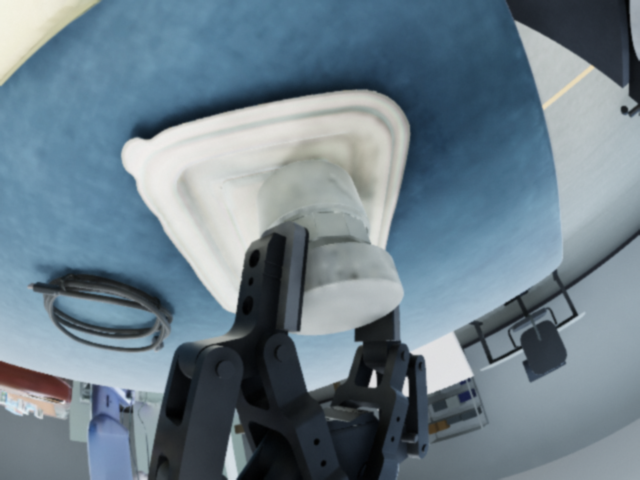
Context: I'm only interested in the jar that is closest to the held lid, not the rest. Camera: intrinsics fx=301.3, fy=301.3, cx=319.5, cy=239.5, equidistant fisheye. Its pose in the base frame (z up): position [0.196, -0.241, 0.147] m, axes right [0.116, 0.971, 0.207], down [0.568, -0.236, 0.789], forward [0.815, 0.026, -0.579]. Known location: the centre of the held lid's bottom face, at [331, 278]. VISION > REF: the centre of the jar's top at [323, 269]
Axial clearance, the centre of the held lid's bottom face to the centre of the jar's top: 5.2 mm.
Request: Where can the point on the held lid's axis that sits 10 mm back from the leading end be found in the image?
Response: [336, 299]
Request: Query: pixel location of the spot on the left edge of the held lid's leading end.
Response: [270, 292]
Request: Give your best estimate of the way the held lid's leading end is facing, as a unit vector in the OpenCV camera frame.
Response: [-0.18, -0.80, 0.57]
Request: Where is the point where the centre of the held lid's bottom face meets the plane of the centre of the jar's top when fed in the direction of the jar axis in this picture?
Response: [329, 268]
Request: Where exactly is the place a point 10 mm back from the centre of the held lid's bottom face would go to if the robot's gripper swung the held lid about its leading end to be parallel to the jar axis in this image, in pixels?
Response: [337, 299]
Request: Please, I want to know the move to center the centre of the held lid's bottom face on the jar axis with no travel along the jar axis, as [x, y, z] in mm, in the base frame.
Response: [-0.4, -2.5, 0.0]
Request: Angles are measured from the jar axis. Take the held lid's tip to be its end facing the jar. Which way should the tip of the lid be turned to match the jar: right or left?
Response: Left
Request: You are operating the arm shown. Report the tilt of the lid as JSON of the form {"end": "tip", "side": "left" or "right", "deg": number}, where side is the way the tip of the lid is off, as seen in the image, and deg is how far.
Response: {"end": "tip", "side": "right", "deg": 2}
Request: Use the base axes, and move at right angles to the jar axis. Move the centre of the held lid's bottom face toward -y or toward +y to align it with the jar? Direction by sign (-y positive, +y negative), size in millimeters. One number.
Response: +3
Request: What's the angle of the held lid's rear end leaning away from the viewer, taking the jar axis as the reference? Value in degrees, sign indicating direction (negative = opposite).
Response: +1
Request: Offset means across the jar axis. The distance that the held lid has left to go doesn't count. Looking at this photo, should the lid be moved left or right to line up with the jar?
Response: It should be moved left.
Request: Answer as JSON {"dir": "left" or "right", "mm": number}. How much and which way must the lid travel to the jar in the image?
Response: {"dir": "left", "mm": 3}
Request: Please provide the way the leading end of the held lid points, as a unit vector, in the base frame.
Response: [-0.01, 0.03, -1.00]
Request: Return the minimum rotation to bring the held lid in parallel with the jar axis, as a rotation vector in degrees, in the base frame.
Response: [-2, -1, 0]
